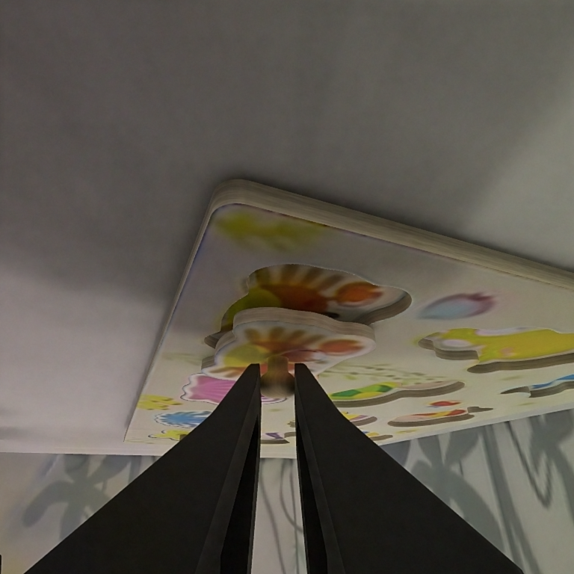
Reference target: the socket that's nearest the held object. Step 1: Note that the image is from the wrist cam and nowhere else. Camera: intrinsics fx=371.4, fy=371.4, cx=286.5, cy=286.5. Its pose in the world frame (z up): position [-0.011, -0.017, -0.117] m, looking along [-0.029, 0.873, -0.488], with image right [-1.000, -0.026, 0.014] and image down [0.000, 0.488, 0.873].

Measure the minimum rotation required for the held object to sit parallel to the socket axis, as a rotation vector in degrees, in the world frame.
[0, -1, 0]
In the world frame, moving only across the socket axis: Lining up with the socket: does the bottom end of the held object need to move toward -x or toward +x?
-x
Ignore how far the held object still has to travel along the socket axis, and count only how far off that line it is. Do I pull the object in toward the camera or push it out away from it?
Pull it in toward the camera, 18 mm.
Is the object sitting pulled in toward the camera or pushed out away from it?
Pushed out away from the camera, 18 mm.
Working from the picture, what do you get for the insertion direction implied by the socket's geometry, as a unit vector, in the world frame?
[0.00, 0.00, -1.00]
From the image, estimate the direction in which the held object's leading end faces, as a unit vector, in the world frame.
[-0.01, 0.00, -1.00]
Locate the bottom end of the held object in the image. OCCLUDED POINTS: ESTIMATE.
(281, 349)
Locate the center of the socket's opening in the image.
(299, 324)
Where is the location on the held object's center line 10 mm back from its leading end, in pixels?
(281, 380)
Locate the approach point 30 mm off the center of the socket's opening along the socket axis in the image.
(302, 437)
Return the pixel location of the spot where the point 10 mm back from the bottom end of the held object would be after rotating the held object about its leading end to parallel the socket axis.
(282, 380)
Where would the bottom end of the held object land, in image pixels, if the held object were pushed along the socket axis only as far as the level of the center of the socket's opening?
(281, 346)
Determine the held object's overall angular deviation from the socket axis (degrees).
1
